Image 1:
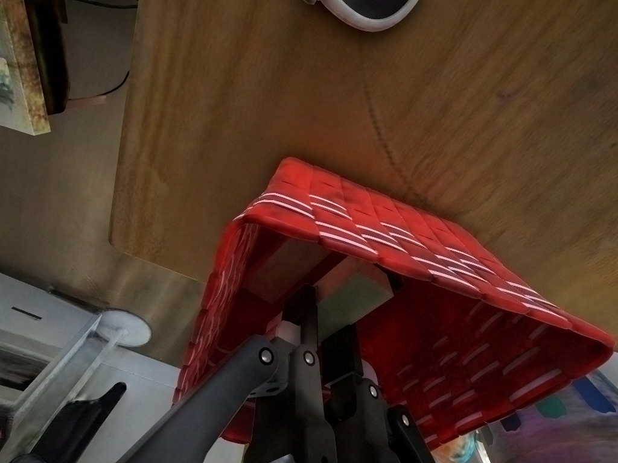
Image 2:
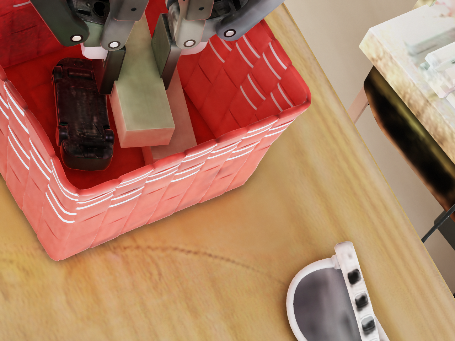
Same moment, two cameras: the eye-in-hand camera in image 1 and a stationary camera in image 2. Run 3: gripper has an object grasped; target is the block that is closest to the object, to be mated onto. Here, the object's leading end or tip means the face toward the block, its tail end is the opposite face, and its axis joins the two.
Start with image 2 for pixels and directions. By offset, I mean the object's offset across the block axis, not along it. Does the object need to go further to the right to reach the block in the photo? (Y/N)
Y

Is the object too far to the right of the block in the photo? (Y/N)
N

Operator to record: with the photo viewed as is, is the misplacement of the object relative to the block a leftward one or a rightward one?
Leftward

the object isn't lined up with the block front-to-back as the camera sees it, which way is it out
forward, toward the camera

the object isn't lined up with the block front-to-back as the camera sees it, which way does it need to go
back, away from the camera

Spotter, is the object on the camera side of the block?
Yes
